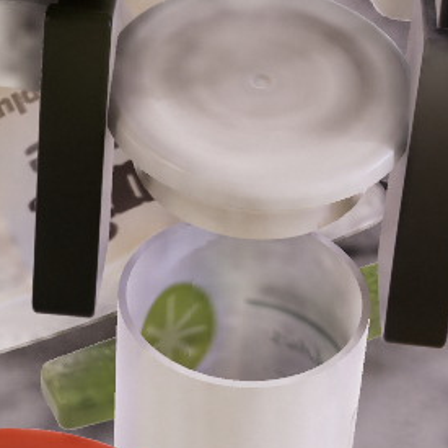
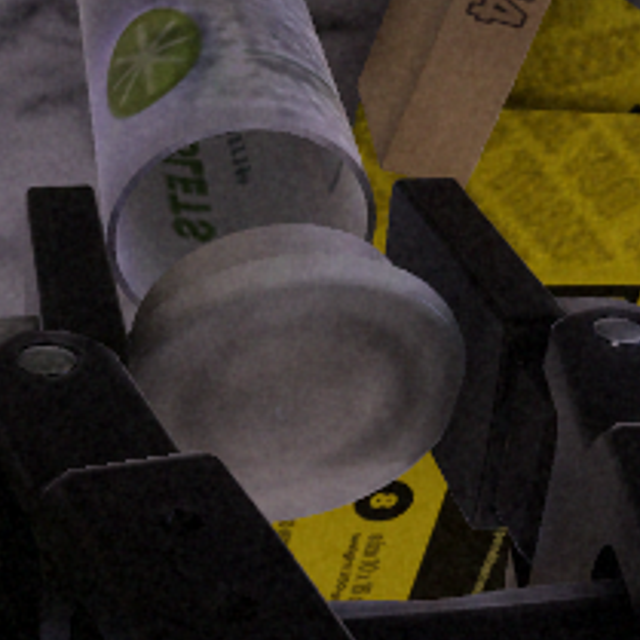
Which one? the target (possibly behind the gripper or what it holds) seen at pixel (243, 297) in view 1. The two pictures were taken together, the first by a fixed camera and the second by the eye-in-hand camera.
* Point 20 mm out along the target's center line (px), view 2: x=268, y=360
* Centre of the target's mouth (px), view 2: x=242, y=234
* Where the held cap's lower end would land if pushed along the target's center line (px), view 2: x=243, y=209
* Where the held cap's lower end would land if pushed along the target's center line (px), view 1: x=243, y=277
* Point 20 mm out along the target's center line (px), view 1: x=253, y=166
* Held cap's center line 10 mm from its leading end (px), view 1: x=259, y=86
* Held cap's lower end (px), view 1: x=252, y=152
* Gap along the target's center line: 19 mm
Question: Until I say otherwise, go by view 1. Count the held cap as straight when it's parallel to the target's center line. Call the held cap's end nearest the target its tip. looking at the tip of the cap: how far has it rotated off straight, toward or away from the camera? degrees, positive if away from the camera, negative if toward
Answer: +4°
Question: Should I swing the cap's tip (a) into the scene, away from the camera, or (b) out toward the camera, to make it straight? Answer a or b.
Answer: b
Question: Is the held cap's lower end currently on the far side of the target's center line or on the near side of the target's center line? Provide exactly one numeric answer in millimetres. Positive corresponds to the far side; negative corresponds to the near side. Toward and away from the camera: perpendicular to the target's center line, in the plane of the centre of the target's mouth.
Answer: 3
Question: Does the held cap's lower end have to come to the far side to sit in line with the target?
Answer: No
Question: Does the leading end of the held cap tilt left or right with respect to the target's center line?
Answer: Left
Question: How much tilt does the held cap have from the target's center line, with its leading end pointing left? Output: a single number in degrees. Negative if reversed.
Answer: 2
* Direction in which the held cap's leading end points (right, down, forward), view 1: [-0.05, 0.71, 0.70]
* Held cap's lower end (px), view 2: x=269, y=328
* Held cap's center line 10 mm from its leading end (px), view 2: x=286, y=404
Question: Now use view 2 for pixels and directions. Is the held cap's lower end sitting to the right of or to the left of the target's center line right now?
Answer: Right
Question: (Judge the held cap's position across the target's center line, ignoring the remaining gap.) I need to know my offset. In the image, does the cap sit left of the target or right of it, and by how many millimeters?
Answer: Right of it, 1 mm
